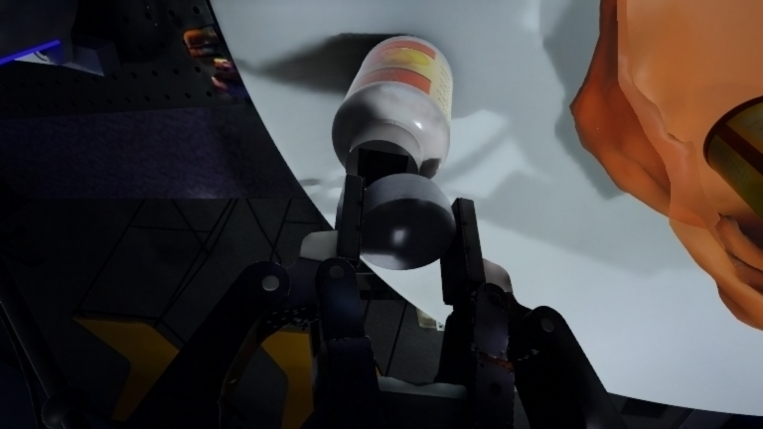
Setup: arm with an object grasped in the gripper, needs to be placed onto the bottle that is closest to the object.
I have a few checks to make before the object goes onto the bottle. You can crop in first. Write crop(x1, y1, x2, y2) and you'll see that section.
crop(300, 50, 540, 290)
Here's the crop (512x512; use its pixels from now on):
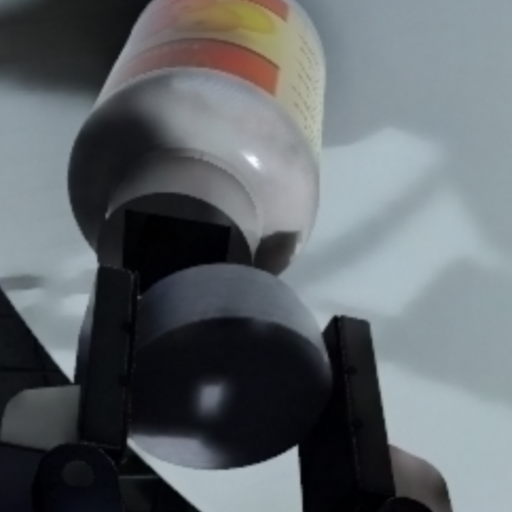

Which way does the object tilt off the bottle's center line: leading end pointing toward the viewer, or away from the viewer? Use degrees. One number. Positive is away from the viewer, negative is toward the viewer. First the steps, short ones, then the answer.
Leading end at (215,339)
10 mm back along its center line: (220,375)
If it were straight, that would be at (209,375)
The difference has a component of 1.3 px toward the viewer
At about 3.88 px/mm, that's 1.3 / 3.88 = 0.3 mm
Its rear end leans asin(0.3 / 10) = 2° that way, so its leading end points away from the viewer
Final answer: 2

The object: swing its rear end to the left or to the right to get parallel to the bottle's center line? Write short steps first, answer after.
Leading end at (215,339)
10 mm back along its center line: (220,375)
If it were straight, that would be at (209,375)
The difference has a component of 11.2 px to the right
At about 5.43 px/mm, that's 11.2 / 5.43 = 2.1 mm
Its rear end leans asin(2.1 / 10) = 12° that way, so its leading end points to the left
Final answer: Left

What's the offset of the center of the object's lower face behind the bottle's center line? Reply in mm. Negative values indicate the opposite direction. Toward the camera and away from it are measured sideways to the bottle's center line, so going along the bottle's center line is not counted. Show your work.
Leading end at (215,339), bottle at (173,261)
Gap along the axis ≈ 14.2 mm
Pushed straight on, it lands at (224,294)
Its miss has a component of 21.3 px away from the viewer
Scale that way ≈ 3.89 px/mm
Offset = 21.3 / 3.89 = 5.5 mm
Final answer: 5.5

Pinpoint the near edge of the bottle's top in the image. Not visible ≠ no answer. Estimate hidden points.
(186,193)

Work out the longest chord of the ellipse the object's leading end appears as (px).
188

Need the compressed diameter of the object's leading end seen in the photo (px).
139

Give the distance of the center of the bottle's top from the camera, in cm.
16.3 cm

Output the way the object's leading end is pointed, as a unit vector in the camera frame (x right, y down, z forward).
[-0.05, -0.67, 0.74]
